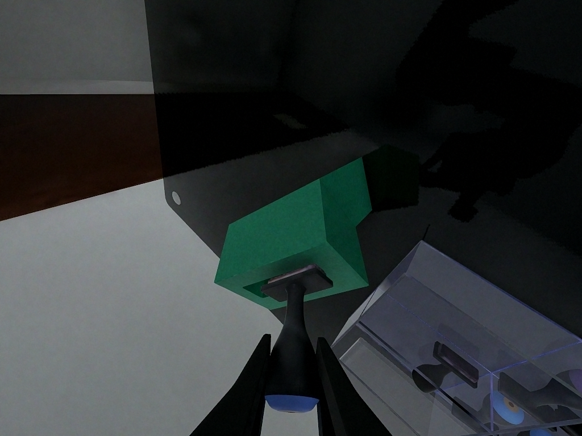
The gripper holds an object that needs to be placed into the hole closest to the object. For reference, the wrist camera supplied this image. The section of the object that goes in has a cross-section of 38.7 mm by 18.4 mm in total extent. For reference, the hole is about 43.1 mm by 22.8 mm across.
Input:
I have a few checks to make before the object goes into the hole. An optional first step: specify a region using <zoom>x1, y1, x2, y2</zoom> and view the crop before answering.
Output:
<zoom>150, 86, 500, 436</zoom>
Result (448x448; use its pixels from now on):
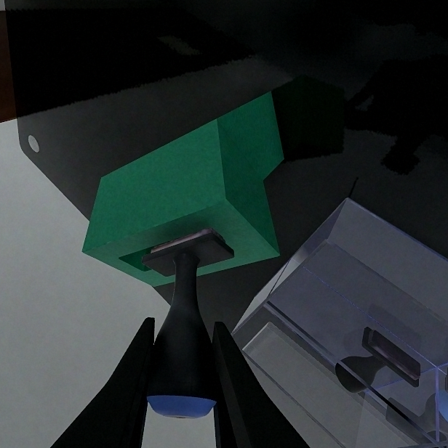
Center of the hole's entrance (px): (160, 256)
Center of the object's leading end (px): (187, 242)
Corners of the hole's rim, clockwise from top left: (116, 257), (181, 236), (205, 254), (143, 271)
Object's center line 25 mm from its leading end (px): (184, 299)
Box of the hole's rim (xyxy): [116, 236, 205, 271]
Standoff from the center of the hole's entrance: 5.6 mm
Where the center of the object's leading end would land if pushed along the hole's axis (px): (187, 232)
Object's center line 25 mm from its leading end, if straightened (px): (187, 300)
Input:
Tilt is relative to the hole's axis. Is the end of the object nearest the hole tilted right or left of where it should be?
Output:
right
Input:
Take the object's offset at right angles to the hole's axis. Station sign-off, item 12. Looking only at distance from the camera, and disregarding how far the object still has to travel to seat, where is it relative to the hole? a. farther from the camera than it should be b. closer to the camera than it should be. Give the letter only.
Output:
b
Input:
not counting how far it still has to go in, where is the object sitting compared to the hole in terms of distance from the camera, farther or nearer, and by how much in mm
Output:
nearer, 27.0 mm
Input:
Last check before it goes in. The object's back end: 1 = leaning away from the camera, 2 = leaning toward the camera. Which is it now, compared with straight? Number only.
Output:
2
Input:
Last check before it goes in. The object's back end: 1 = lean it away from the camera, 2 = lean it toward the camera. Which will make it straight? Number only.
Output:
1
